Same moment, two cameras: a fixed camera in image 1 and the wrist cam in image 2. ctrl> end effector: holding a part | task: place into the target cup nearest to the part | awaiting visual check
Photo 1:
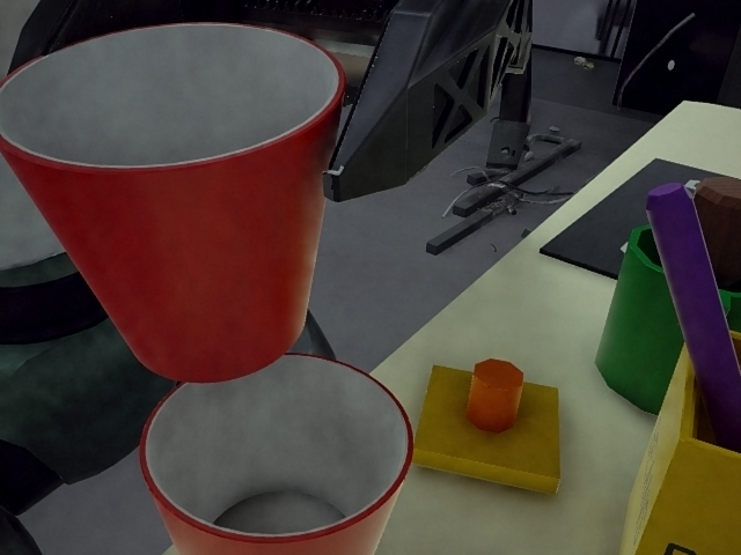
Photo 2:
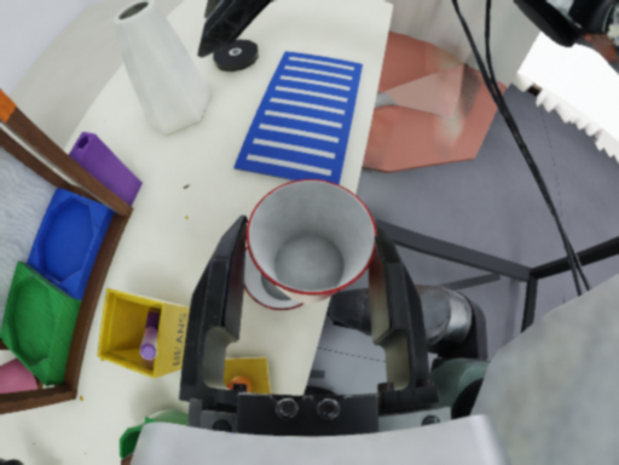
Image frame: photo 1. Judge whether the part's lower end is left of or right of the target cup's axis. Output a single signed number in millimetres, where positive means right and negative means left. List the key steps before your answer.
Leading end at (218, 318), target cup at (280, 430)
Gap along the axis ≈ 18.5 mm
Pushed straight in, it lands at (222, 390)
Its miss has a component of 56.2 px left
Scale that way ≈ 4.89 px/mm
Offset = 56.2 / 4.89 = 11.5 mm
Answer: -11.5

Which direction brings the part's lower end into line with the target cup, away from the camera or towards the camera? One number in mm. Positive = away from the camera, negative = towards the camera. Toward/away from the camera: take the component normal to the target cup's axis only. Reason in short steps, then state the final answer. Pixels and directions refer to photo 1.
Leading end at (218, 318), target cup at (280, 430)
Gap along the axis ≈ 18.5 mm
Pushed straight in, it lands at (222, 390)
Its miss has a component of 43.6 px away from the camera
Scale that way ≈ 3.18 px/mm
Offset = 43.6 / 3.18 = 13.7 mm
Answer: -13.7

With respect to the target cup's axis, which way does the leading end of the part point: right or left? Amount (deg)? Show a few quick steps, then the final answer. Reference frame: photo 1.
Leading end at (218, 318)
50 mm back along its center line: (171, 82)
If it were straight, that would be at (205, 65)
The difference has a component of 30.9 px left
At about 6.44 px/mm, that's 30.9 / 6.44 = 4.8 mm
Its top leans asin(4.8 / 50) = 6° that way, so its leading end points right
Answer: 6 degrees right

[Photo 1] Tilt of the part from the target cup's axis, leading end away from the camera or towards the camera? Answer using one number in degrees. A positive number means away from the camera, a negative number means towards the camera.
+9
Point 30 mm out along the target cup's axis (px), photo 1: (280, 304)
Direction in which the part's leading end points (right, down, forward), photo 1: [0.00, 0.77, 0.64]
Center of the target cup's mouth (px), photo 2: (281, 267)
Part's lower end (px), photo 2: (308, 273)
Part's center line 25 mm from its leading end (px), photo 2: (310, 255)
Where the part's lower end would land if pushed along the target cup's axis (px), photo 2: (307, 278)

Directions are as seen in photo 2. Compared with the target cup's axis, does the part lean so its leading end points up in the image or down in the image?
Down

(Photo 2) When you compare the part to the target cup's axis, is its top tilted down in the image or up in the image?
Up
